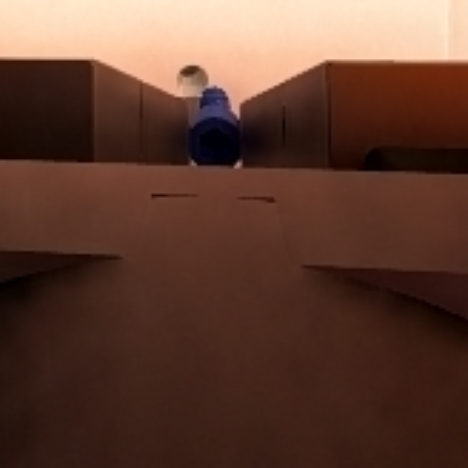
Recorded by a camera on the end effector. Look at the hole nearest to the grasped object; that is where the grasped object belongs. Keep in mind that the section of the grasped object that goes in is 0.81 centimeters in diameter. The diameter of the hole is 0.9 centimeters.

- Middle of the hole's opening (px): x=192, y=81
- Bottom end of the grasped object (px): x=214, y=101
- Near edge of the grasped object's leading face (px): x=210, y=86
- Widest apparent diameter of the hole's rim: 32 px
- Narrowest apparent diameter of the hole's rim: 30 px
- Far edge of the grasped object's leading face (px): x=218, y=115
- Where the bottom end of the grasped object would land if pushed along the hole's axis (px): x=212, y=95
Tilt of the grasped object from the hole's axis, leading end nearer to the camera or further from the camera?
Further
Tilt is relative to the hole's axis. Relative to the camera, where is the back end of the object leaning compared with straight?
Toward the camera
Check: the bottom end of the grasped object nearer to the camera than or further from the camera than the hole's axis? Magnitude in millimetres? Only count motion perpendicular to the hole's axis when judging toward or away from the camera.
Further, 5.9 mm
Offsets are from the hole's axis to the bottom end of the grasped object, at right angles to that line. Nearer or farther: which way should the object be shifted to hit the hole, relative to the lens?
Nearer
